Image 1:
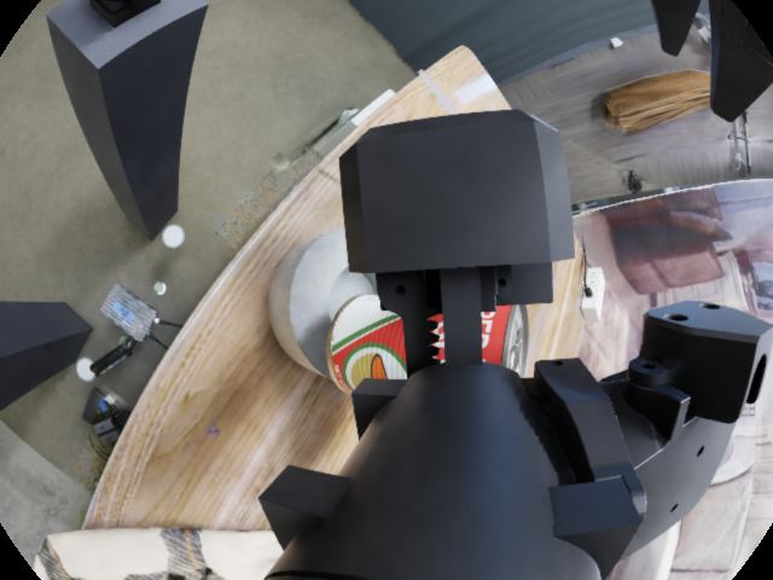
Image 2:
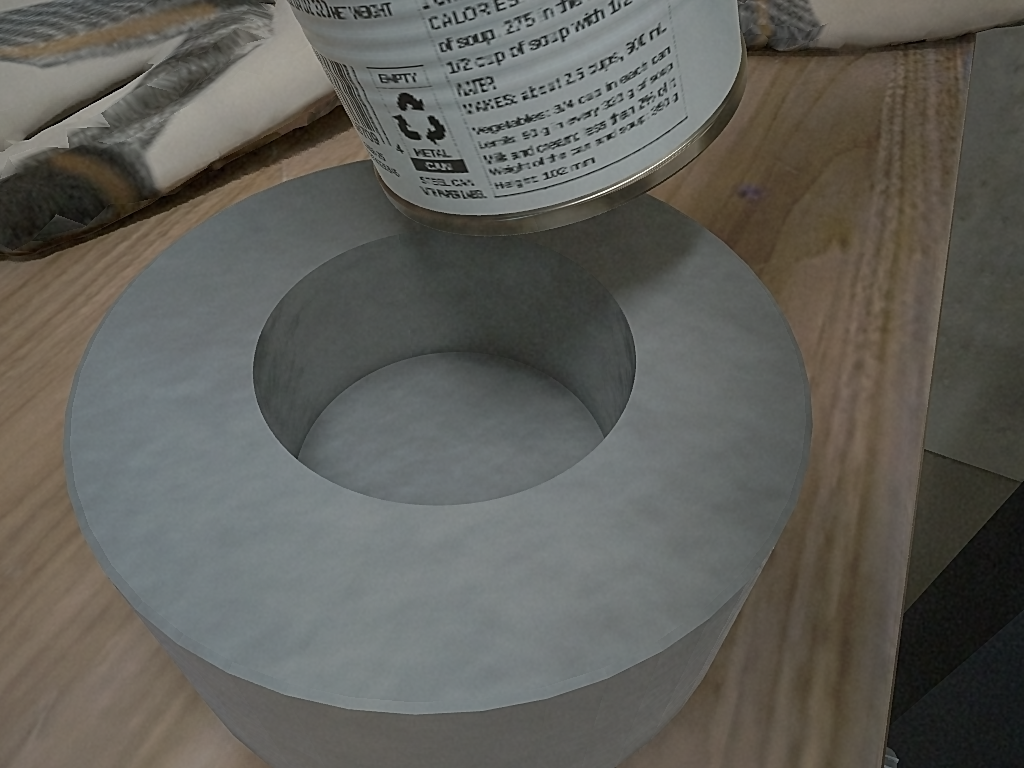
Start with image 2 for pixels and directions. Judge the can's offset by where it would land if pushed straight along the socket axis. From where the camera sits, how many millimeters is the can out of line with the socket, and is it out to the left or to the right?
18.5 mm, to the right

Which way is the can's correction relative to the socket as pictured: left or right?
Left

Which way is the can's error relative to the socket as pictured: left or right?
Right

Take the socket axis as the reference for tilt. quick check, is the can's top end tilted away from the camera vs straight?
no

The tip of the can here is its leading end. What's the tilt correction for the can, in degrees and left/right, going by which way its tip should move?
19° left

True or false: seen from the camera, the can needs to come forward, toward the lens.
True
